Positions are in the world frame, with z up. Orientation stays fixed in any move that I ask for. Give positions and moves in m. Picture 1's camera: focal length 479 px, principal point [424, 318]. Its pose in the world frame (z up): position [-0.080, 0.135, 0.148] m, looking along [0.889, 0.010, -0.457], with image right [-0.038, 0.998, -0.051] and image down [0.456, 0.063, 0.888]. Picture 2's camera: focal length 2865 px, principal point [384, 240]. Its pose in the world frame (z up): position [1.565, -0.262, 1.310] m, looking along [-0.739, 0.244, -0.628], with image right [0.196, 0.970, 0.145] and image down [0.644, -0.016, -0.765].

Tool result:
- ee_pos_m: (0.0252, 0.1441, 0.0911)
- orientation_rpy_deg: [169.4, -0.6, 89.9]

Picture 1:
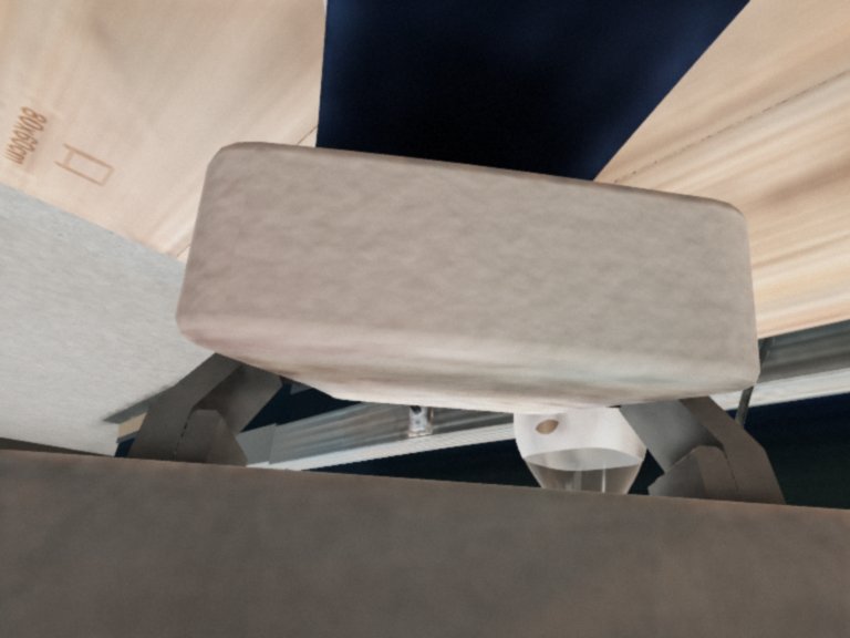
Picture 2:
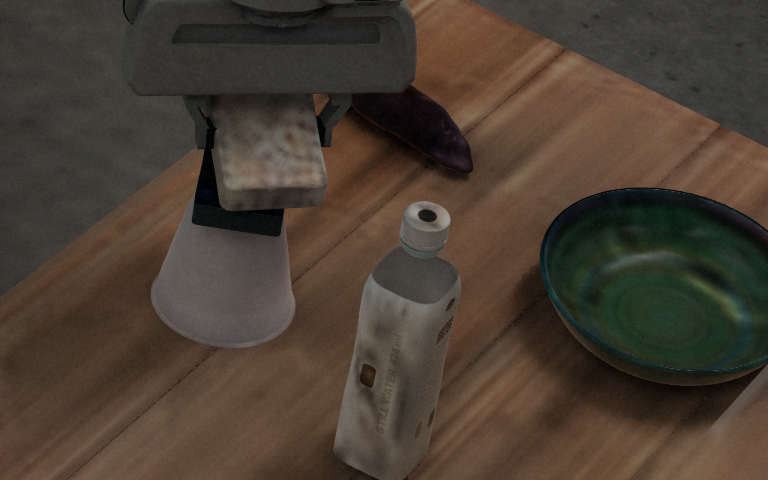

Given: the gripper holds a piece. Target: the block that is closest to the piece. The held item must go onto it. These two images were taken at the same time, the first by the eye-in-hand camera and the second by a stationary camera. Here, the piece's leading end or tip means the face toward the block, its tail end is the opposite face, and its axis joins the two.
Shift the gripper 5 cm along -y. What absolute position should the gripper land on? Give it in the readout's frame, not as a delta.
(0.0252, 0.0941, 0.0911)
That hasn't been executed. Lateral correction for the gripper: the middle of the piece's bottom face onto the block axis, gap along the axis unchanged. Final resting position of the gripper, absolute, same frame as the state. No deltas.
(0.0082, 0.1382, 0.0911)
